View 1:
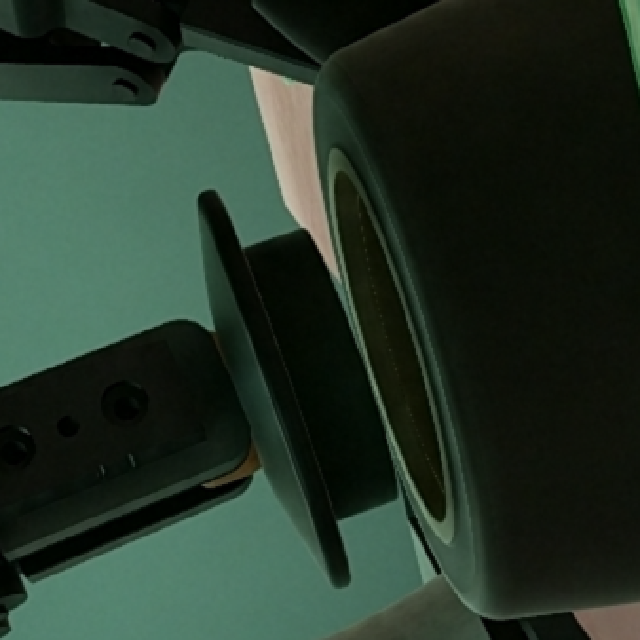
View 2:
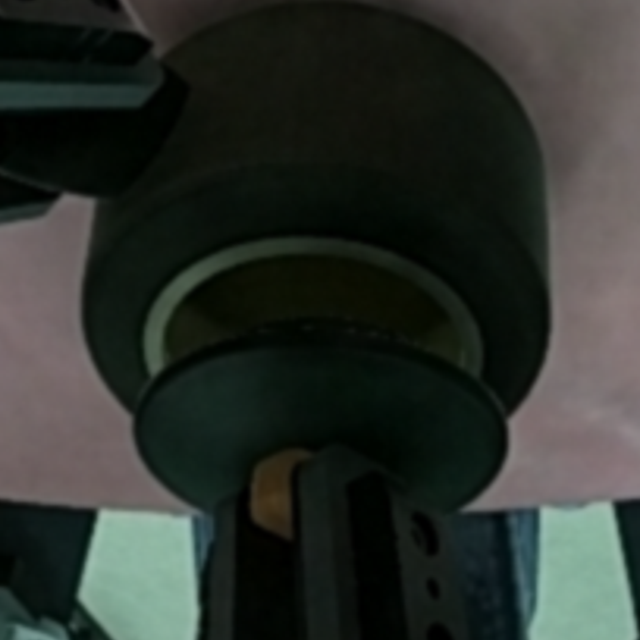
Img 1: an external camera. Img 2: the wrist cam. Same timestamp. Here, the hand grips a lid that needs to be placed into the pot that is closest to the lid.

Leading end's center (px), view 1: [350, 364]
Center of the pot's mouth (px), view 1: [387, 348]
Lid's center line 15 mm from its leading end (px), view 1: [253, 398]
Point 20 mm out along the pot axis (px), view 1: [258, 385]
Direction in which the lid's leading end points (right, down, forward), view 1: [0.94, -0.33, 0.05]
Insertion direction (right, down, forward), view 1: [0.96, -0.28, 0.07]
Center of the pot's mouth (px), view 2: [311, 369]
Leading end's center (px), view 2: [322, 396]
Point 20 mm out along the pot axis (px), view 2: [304, 463]
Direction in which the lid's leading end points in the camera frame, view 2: [0.04, -0.65, 0.75]
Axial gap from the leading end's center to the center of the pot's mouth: 6.2 mm
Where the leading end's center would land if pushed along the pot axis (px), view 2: [324, 369]
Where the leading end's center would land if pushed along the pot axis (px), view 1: [390, 352]
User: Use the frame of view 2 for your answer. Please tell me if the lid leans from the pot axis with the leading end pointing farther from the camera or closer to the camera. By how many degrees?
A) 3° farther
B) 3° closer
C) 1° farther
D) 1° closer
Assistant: B
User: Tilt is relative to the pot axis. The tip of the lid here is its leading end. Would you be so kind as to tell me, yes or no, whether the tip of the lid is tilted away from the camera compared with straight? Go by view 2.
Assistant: No
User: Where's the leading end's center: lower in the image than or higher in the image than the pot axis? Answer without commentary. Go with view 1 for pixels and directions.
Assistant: Lower
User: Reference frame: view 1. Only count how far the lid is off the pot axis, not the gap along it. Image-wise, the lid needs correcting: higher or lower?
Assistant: Higher
